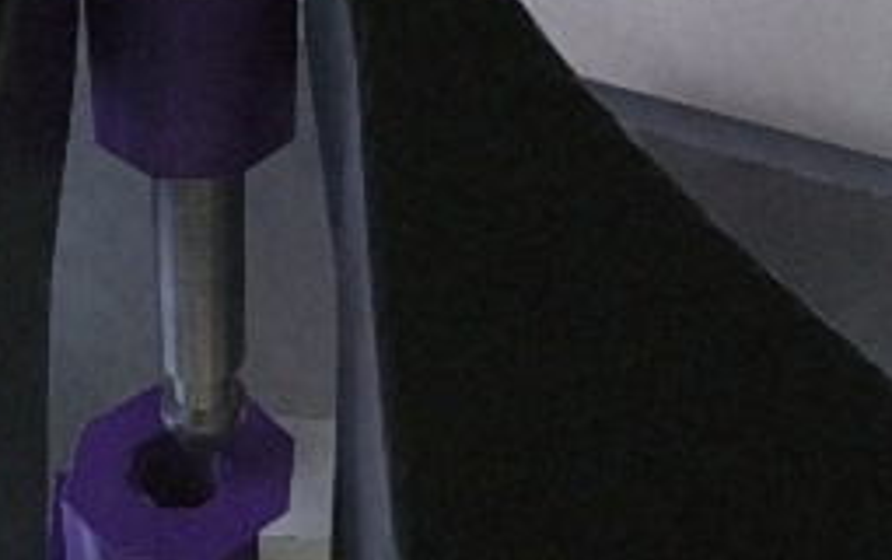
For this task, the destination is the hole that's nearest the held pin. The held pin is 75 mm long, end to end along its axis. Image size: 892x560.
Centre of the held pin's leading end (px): (204, 440)
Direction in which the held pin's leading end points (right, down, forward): [-0.03, 0.85, 0.53]
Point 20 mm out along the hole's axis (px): (178, 312)
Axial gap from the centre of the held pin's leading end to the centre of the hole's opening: 3.5 mm
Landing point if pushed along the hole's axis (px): (205, 466)

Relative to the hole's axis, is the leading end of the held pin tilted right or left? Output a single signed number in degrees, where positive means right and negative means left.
0

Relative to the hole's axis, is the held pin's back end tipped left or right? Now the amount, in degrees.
0°

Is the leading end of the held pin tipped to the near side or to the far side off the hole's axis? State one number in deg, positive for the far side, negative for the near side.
2

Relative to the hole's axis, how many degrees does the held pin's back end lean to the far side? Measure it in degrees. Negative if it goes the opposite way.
-2
